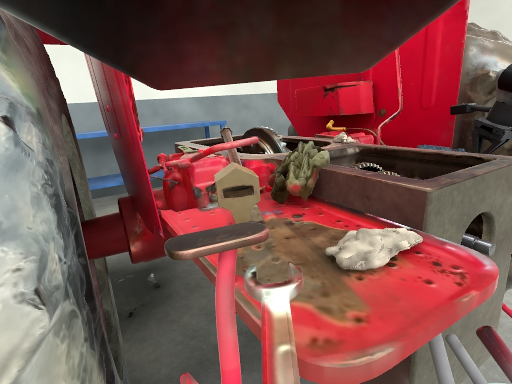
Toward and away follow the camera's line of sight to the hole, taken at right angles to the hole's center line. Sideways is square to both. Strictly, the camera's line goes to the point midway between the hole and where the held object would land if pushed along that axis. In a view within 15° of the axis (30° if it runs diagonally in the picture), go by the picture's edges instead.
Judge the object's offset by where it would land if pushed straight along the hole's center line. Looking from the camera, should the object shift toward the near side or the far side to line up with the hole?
Far side
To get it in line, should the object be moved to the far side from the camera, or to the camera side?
To the far side from the camera, 4.7 mm.
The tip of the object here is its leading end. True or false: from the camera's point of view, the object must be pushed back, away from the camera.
True
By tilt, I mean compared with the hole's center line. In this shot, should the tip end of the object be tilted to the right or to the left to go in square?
It should be tilted to the left.
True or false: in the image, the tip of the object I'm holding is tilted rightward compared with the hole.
True
